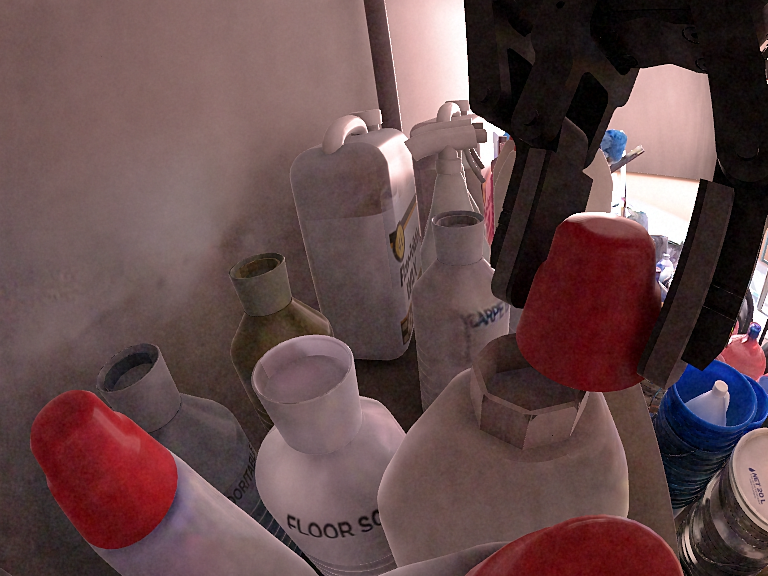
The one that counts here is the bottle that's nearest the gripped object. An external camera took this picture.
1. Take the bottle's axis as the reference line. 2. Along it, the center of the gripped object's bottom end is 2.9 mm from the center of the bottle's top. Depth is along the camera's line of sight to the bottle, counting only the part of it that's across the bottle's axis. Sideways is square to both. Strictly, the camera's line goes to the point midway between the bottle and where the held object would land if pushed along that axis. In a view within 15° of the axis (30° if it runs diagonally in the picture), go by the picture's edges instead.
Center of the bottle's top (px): [533, 367]
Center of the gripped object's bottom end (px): [587, 340]
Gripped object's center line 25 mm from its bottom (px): [605, 240]
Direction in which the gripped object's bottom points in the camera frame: [0.13, 0.86, 0.49]
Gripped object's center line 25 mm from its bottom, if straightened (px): [604, 240]
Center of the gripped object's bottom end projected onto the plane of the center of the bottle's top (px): [585, 350]
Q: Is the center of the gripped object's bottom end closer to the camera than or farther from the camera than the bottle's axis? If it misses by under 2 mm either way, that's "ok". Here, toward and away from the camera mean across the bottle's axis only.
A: Farther
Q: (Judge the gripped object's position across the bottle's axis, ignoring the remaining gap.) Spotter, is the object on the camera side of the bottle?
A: No
